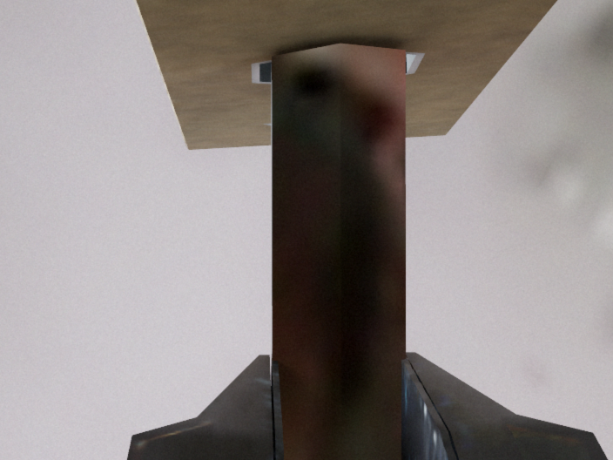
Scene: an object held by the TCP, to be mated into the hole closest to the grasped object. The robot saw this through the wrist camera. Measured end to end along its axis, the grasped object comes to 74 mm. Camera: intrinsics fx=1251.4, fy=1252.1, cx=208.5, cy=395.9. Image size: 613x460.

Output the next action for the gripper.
Swing the object's rear end 2 degrees away from the camera, pivoting on its leading end. Move the object 6.3 mm away from the camera. Then push it straight in.

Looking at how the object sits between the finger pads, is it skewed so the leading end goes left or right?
Left
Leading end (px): (336,62)
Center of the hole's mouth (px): (335,68)
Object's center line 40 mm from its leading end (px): (350,449)
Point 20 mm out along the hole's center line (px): (343,253)
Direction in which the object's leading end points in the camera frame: [-0.04, -1.00, 0.01]

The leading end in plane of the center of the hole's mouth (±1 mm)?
Yes
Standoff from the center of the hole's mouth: 0.8 mm
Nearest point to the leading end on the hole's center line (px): (335,75)
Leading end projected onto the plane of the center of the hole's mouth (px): (335,54)
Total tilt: 2 degrees
